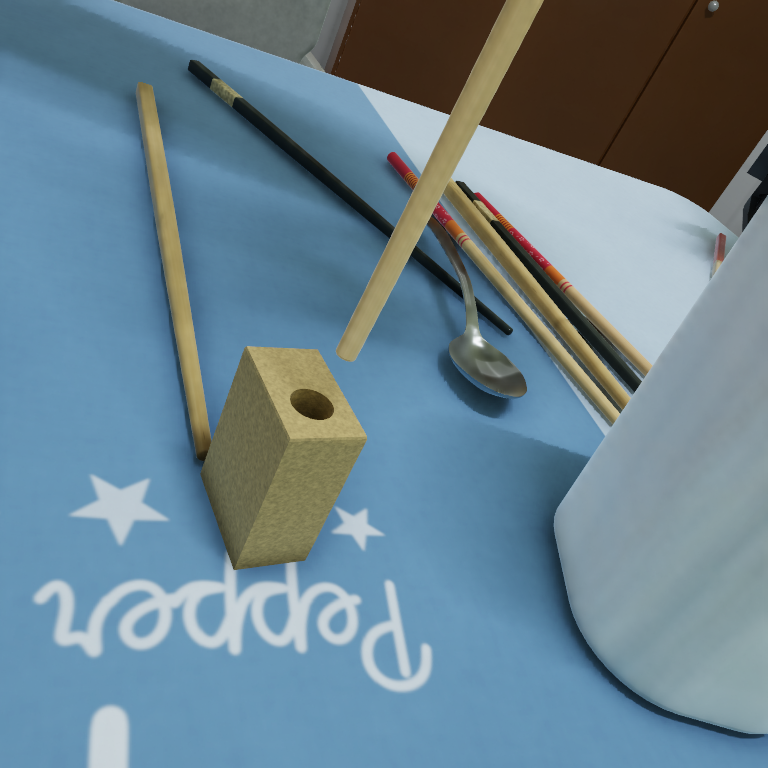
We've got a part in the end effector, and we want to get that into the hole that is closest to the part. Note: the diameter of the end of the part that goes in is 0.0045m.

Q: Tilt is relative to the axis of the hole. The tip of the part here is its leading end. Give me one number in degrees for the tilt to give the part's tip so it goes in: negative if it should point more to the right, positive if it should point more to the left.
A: -2°
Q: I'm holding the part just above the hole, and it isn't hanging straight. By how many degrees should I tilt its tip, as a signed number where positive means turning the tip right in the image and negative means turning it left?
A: 2°
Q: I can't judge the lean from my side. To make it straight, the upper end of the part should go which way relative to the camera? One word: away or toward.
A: toward
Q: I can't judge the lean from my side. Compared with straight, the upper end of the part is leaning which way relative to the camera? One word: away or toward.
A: away
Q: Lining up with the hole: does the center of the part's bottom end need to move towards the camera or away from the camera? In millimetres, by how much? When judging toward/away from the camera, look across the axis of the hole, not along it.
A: 0.0 mm
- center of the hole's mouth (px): (312, 404)
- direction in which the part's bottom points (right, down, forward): [-0.44, 0.80, 0.41]
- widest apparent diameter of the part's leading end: 22 px
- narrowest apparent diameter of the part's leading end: 9 px
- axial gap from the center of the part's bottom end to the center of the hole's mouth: 13.2 mm
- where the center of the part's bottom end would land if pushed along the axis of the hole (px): (321, 408)
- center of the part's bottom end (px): (344, 356)
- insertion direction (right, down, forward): [-0.38, 0.75, 0.54]
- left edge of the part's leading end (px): (334, 351)
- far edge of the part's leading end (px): (346, 352)
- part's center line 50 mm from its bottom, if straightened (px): (458, 102)
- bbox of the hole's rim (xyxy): [290, 388, 333, 420]
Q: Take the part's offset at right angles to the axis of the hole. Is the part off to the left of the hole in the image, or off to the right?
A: It's off to the right.
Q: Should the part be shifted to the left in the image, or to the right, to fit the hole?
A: It should be shifted to the left.
